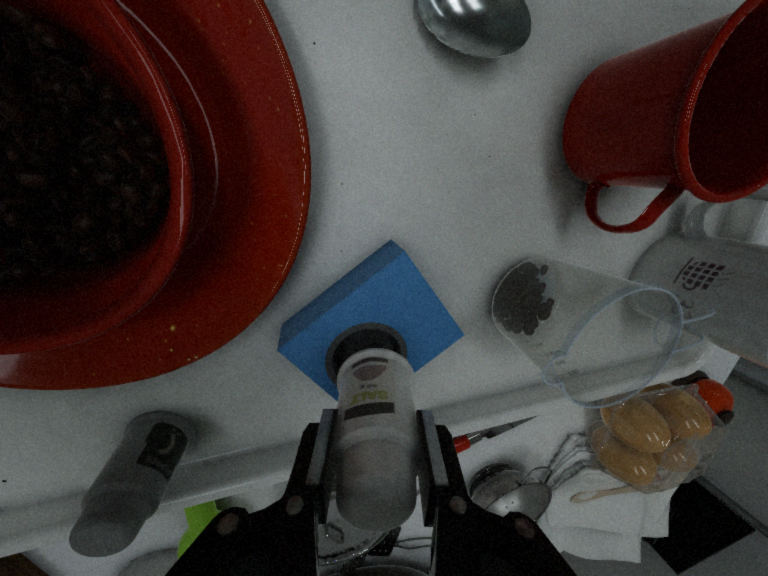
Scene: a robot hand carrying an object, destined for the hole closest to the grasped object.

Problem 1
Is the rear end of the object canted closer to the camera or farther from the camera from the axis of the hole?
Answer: Closer

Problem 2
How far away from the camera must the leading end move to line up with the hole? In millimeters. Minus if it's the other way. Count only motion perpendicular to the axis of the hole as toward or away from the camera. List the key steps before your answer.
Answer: Leading end at [376, 380], hole at [367, 359]
Gap along the axis ≈ 26.6 mm
Pushed straight in, it lands at [367, 354]
Its miss has a component of 4.9 px closer to the camera
Scale that way ≈ 1.25 px/mm
Offset = 4.9 / 1.25 = 3.9 mm
Final answer: +3.9

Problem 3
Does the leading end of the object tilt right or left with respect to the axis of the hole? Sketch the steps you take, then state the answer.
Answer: Leading end at [376, 380]
50 mm back along its center line: [376, 458]
If it were straight, that would be at [400, 456]
The difference has a component of 23.2 px left
At about 2.41 px/mm, that's 23.2 / 2.41 = 9.6 mm
Its rear end leans asin(9.6 / 50) = 11° that way, so its leading end points right
Final answer: Right

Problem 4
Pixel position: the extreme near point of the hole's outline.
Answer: [358, 330]

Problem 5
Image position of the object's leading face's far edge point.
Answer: [384, 409]

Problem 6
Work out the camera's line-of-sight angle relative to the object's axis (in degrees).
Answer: 39°

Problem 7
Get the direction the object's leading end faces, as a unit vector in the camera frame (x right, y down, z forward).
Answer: [-0.03, -0.36, 0.93]
